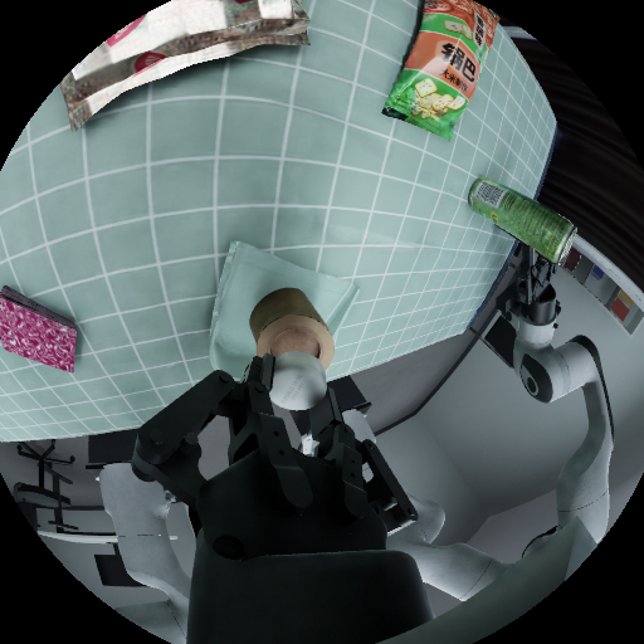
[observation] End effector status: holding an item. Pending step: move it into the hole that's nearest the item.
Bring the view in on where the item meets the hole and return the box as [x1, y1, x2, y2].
[220, 300, 370, 450]
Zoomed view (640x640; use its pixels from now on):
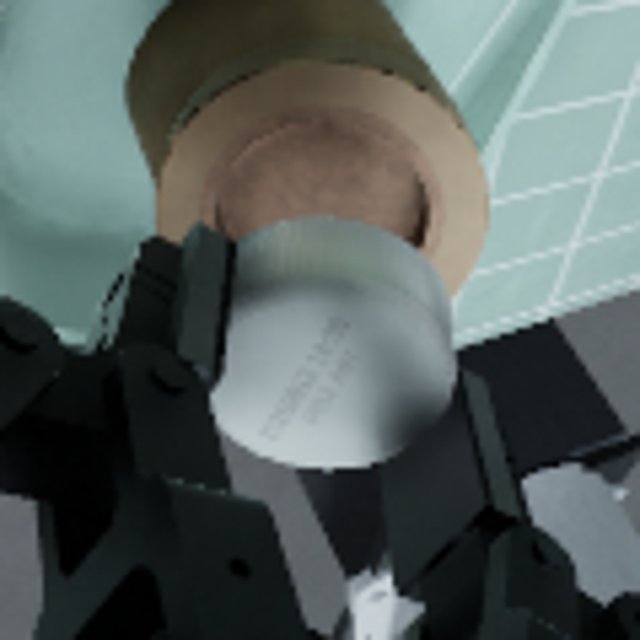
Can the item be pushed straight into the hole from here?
No. Swing the item's back end 5° right and 6° toward the camera, pivoting on its leading end. Shift the item 3.0 mm away from the camera. Then guide it straight in.
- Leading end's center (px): (326, 318)
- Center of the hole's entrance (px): (322, 219)
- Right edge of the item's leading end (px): (453, 319)
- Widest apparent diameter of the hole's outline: 214 px
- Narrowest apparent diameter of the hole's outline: 188 px
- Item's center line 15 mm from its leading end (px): (321, 381)
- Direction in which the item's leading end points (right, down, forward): [-0.03, -0.46, 0.89]
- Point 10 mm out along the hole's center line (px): (323, 244)
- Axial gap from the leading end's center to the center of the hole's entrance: 40.3 mm
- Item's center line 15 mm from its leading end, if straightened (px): (328, 373)
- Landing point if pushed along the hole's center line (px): (321, 206)
